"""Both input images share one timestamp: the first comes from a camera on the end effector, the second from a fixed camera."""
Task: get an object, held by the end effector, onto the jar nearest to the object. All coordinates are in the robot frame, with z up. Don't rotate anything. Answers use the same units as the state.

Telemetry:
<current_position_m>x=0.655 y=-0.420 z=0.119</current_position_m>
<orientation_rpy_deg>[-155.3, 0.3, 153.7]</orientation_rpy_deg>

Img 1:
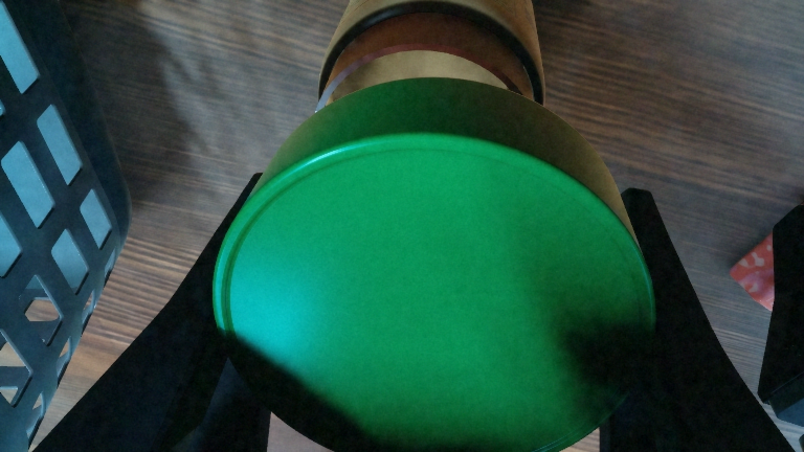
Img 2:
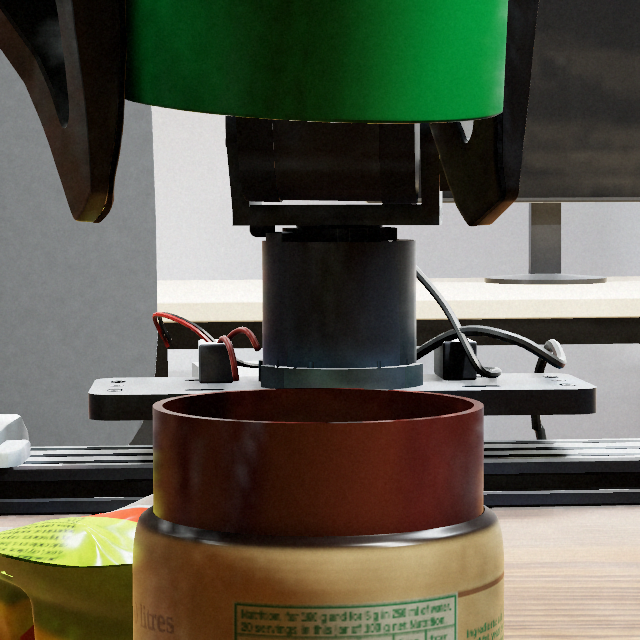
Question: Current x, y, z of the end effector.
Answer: x=0.655 y=-0.420 z=0.119
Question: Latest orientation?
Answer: [-155.3, 0.3, 153.7]
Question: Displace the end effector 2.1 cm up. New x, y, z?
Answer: x=0.655 y=-0.420 z=0.140
